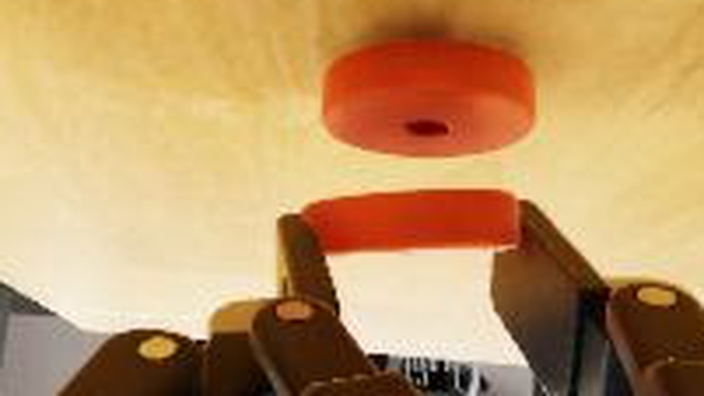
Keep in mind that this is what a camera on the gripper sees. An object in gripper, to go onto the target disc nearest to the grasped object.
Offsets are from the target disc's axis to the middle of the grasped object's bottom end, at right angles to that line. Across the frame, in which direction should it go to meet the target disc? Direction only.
right
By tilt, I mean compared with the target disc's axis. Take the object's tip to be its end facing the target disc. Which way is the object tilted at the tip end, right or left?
Left
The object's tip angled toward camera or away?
toward
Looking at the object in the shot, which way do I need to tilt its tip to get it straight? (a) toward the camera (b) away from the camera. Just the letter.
b
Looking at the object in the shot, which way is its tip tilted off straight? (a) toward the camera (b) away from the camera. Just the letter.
a
